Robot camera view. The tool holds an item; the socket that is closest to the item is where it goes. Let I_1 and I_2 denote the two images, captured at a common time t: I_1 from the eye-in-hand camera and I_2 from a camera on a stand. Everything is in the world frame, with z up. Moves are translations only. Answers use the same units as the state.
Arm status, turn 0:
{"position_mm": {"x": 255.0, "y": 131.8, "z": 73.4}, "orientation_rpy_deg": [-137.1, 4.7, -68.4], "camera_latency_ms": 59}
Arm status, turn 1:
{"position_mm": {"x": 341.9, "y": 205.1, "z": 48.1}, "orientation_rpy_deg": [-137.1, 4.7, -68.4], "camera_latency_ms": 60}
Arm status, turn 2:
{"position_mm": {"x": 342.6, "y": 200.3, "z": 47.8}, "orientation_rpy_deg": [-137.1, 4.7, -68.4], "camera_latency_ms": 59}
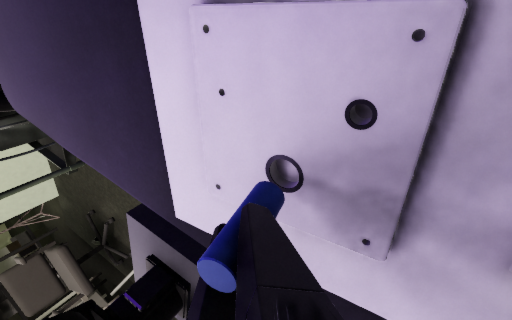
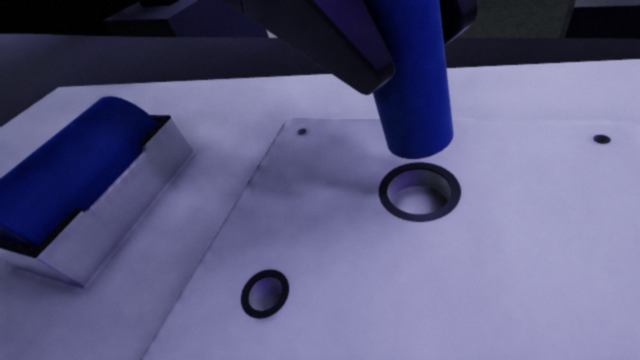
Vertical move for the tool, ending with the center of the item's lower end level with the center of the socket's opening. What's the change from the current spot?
{"x": 0.0, "y": 0.0, "z": -15.3}
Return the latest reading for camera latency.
59 ms
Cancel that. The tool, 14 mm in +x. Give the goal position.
{"x": 356.6, "y": 200.3, "z": 47.8}
